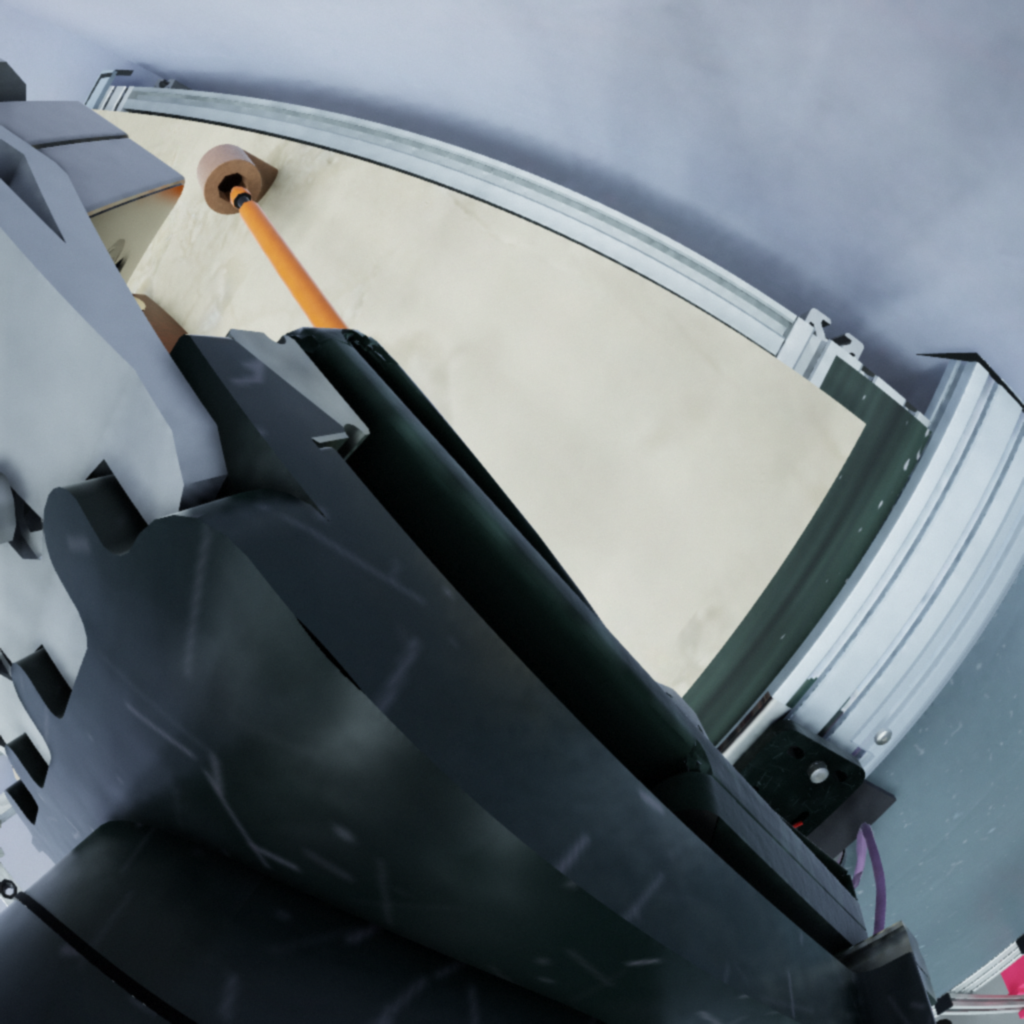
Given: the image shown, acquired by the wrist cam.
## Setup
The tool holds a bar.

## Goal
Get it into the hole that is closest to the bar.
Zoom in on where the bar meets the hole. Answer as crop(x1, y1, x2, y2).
crop(170, 130, 270, 230)
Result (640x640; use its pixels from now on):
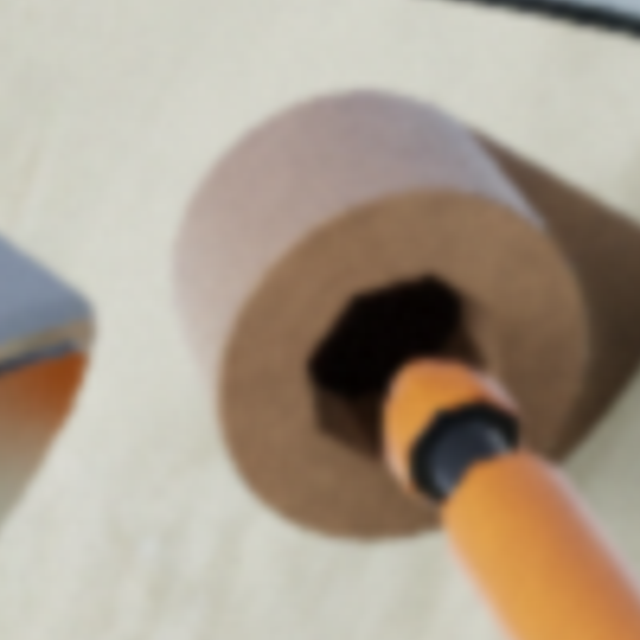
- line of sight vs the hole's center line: 20 degrees
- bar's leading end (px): [415, 381]
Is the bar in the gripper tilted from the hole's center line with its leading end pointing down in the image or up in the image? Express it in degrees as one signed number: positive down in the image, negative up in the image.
-9
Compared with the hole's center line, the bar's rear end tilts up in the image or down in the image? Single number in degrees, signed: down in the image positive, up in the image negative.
9
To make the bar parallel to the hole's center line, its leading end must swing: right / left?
right
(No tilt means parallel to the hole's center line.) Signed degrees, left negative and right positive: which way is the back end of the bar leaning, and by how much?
+3°
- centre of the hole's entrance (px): [403, 369]
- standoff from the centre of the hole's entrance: 3.9 mm
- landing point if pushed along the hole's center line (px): [407, 367]
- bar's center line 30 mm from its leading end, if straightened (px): [483, 502]
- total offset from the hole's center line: 0.3 mm
